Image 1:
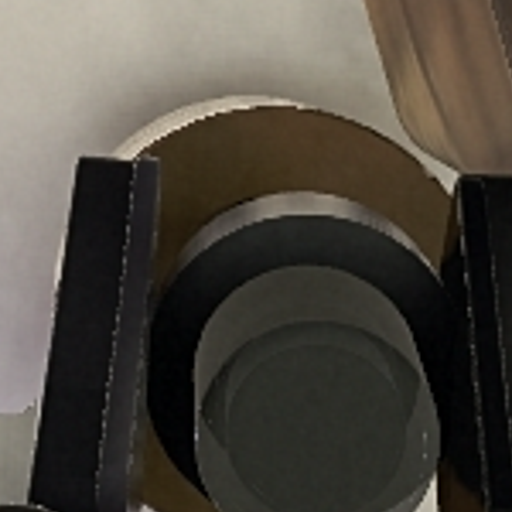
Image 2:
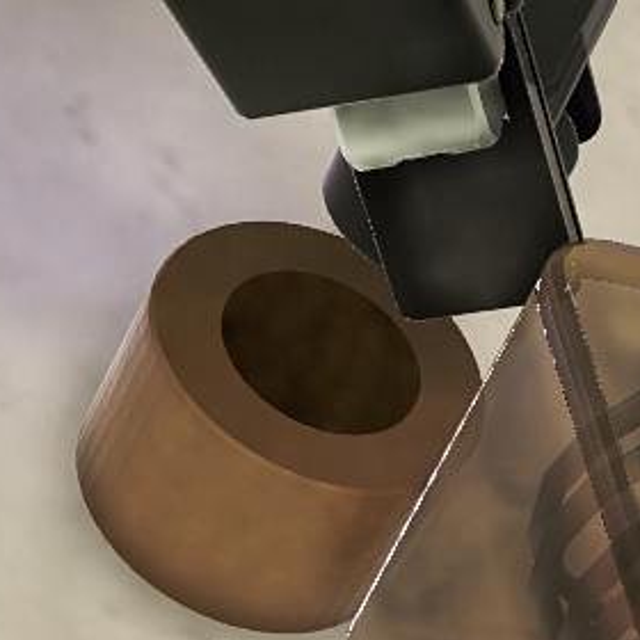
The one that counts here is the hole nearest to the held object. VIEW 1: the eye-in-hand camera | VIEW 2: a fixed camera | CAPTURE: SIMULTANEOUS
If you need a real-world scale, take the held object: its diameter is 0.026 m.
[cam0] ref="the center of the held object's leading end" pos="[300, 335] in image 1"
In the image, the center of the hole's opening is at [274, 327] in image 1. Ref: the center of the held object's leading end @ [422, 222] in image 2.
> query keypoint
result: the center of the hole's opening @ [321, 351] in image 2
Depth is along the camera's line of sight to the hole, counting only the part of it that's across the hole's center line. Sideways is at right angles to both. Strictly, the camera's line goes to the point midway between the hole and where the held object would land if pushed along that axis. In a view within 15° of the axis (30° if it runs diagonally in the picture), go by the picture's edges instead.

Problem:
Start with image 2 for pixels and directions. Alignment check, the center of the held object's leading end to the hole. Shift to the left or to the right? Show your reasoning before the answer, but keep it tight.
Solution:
Leading end at [422, 222], hole at [321, 351]
Gap along the axis ≈ 24.1 mm
Pushed straight in, it lands at [344, 357]
Its miss has a component of 22.9 px to the right
Scale that way ≈ 8.19 px/mm
Offset = 22.9 / 8.19 = 2.8 mm
=> Left
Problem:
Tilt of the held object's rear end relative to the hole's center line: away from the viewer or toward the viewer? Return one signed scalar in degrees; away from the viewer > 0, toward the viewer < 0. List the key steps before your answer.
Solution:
If it were straight, the held object would be seen about 52° from end-on
It's seen about 57° from end-on
Its rear end leans 57 - 52 = 5° away from the viewer, so its leading end points toward the viewer
=> +5
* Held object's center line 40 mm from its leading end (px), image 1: [316, 444]
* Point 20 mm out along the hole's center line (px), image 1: [298, 361]
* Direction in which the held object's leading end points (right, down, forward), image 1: [0.01, -0.06, 1.00]
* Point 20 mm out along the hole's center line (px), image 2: [384, 239]
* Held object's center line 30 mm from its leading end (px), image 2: [523, 20]
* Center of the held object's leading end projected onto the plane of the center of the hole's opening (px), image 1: [271, 297]
